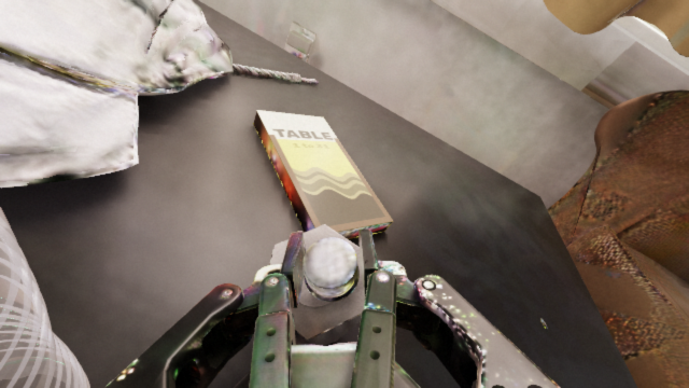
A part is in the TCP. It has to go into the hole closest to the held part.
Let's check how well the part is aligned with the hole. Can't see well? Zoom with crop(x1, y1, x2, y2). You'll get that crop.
crop(230, 200, 380, 350)
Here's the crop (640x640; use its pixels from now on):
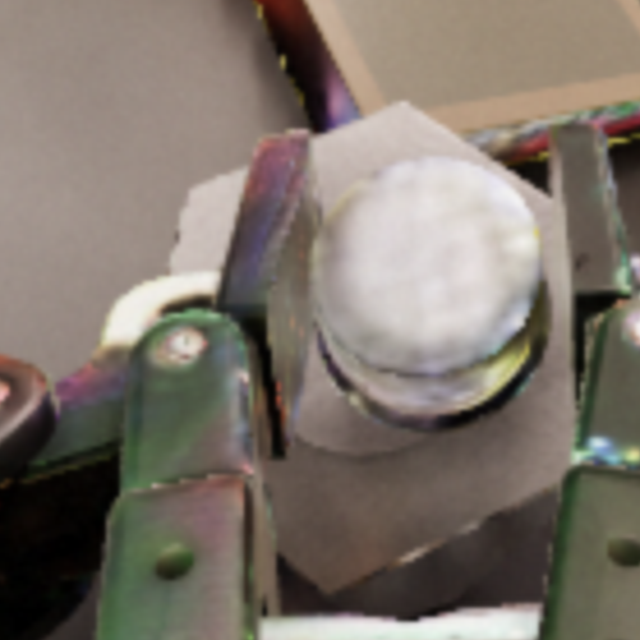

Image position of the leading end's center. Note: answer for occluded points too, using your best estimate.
(434, 315)

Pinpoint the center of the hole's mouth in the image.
(368, 324)

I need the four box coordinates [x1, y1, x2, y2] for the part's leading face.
[316, 207, 551, 435]

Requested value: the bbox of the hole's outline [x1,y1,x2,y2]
[246, 207, 490, 453]

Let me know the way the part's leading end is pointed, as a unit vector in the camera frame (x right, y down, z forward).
[0.03, 0.61, 0.79]

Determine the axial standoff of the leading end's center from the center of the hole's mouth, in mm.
9 mm

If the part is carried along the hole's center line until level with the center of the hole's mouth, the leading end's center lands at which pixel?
(437, 332)

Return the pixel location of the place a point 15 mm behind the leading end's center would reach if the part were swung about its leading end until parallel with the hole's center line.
(426, 282)

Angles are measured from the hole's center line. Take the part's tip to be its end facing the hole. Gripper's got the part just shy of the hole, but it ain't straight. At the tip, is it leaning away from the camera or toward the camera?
Toward

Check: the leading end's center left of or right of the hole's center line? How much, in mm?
right, 9 mm

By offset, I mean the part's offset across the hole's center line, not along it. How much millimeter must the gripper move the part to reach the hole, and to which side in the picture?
9 mm to the left

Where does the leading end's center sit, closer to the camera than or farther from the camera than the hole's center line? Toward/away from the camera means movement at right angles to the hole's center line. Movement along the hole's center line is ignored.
closer
